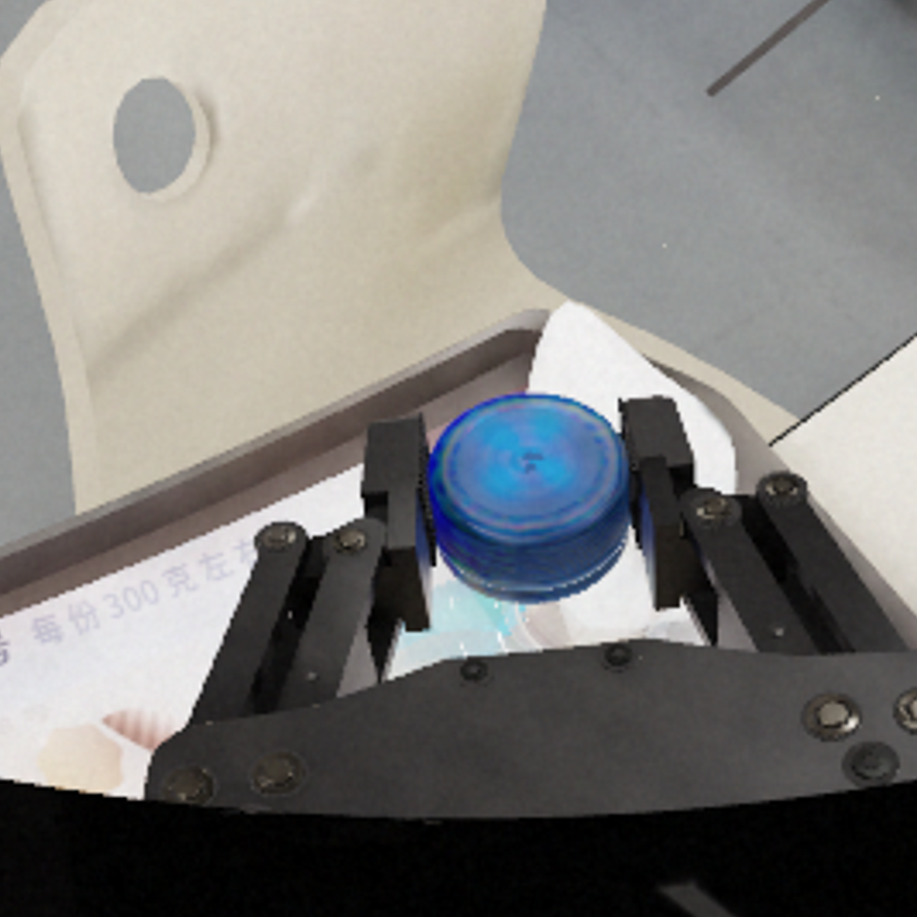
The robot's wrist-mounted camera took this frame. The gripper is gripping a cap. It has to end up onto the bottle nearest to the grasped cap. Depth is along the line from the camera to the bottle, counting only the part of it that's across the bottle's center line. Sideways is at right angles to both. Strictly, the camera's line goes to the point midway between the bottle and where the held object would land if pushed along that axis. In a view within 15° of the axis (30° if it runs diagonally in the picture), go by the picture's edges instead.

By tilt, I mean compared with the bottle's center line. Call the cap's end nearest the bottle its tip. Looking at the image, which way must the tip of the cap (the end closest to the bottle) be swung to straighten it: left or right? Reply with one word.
left
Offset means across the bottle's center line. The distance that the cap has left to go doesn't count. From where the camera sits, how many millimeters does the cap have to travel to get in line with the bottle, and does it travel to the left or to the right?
15 mm, to the right
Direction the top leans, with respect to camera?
Away from the camera.
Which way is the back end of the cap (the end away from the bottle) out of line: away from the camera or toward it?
Away from the camera
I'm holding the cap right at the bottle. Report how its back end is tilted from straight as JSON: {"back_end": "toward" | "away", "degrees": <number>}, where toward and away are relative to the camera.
{"back_end": "away", "degrees": 4.6}
